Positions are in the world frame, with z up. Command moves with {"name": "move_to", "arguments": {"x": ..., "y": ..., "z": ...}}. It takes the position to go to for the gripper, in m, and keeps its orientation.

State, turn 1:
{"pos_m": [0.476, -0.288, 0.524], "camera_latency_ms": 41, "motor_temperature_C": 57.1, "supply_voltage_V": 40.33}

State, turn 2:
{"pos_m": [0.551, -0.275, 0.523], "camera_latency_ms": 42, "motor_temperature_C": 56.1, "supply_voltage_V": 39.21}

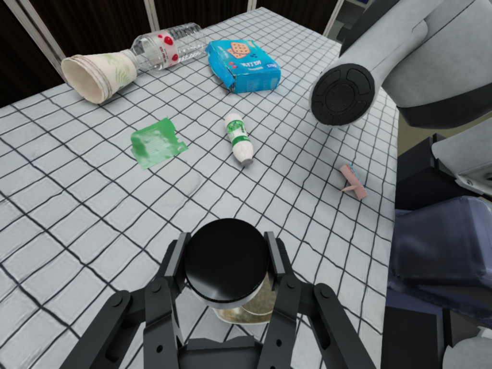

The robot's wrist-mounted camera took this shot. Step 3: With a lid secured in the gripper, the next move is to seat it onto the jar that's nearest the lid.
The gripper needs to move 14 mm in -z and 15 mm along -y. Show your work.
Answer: Now at [0.551, -0.275, 0.523]
Move by [0.000, -0.015, -0.014]
x: 0.551 + 0.000 = 0.551
y: -0.275 - 0.015 = -0.290
z: 0.523 - 0.014 = 0.509
Answer: {"name": "move_to", "arguments": {"x": 0.551, "y": -0.290, "z": 0.509}}
